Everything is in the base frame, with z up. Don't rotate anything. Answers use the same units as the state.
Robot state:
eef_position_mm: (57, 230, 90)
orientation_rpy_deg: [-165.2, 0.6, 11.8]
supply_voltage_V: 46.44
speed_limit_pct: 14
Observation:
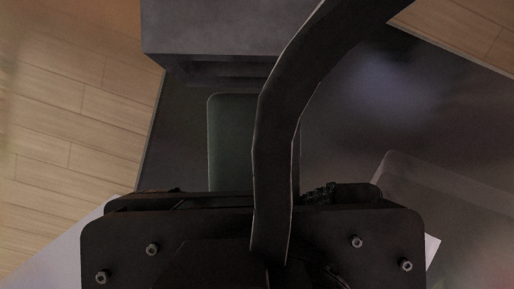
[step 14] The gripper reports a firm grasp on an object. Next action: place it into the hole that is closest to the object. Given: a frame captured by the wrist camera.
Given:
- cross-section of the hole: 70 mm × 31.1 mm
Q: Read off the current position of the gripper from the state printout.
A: (57, 230, 90)

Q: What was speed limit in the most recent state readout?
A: 14%
